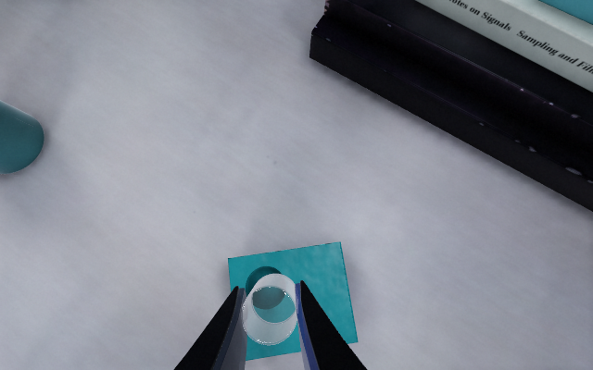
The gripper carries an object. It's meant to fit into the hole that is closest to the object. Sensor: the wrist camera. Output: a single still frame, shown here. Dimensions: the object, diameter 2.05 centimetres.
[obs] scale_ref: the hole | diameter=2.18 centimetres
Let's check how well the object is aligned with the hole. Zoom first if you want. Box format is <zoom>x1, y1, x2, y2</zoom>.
<zoom>180, 240, 300, 360</zoom>
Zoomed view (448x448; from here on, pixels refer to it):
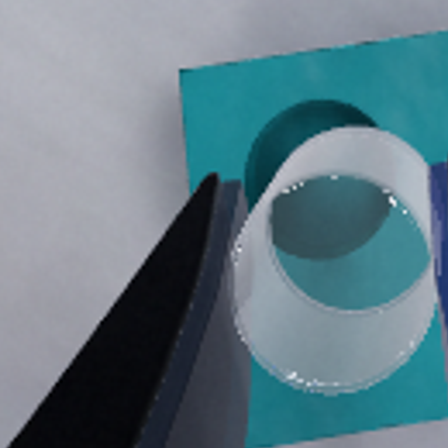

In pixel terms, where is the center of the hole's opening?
(320, 178)

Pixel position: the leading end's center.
(354, 219)

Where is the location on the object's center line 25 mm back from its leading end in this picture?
(332, 281)

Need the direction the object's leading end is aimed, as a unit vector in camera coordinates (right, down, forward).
[0.00, 0.17, 0.99]

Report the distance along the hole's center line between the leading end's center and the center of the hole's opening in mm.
Hard to tell from nearly end-on: roughly 28 to 46 mm. A look from the side would help.

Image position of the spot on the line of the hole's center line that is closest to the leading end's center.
(295, 215)

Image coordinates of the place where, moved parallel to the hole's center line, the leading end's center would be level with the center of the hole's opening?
(367, 182)

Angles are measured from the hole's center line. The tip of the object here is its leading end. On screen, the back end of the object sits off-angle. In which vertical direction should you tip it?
Up
